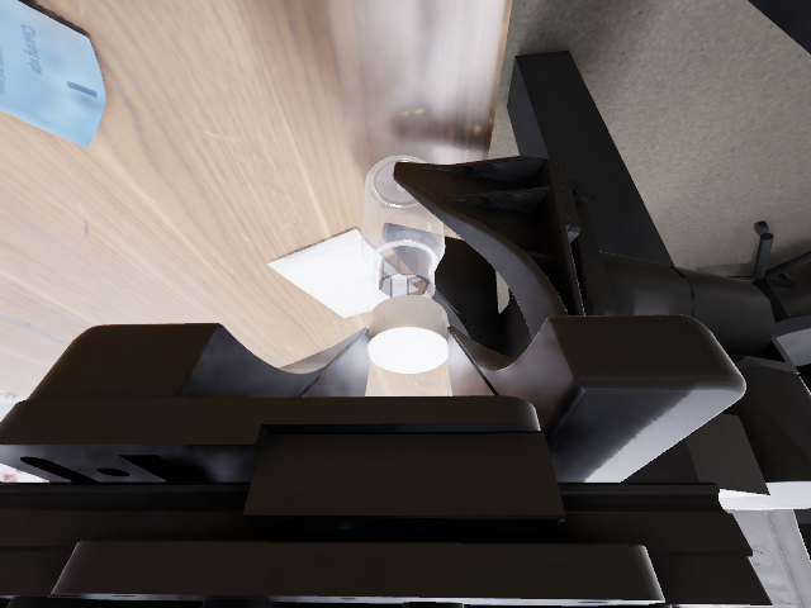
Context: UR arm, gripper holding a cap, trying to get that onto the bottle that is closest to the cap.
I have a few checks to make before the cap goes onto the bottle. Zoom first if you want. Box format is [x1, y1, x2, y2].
[310, 190, 480, 360]
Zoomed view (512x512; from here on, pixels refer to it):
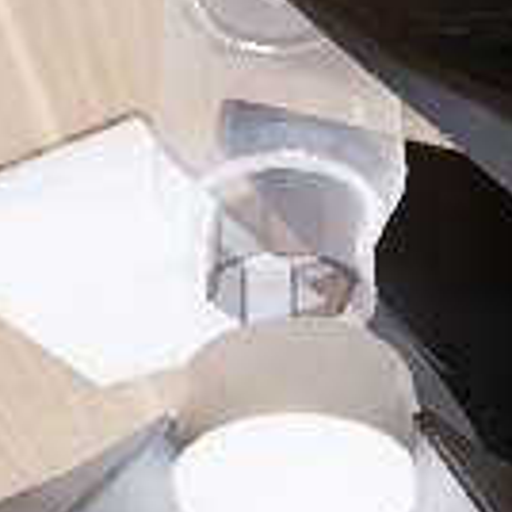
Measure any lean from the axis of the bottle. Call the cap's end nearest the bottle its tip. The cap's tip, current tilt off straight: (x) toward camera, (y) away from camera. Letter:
y
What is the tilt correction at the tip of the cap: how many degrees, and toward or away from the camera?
11° toward the camera
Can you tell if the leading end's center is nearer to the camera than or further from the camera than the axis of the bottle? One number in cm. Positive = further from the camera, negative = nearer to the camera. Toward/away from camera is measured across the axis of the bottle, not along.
-0.29
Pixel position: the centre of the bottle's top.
(280, 292)
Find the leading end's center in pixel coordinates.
(295, 395)
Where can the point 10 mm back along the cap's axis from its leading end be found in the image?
(295, 446)
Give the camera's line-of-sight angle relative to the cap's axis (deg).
51
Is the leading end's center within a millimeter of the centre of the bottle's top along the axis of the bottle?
no
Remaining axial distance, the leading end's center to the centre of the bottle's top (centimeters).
2.12 cm
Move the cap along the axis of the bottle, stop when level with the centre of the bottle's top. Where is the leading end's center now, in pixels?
(293, 282)
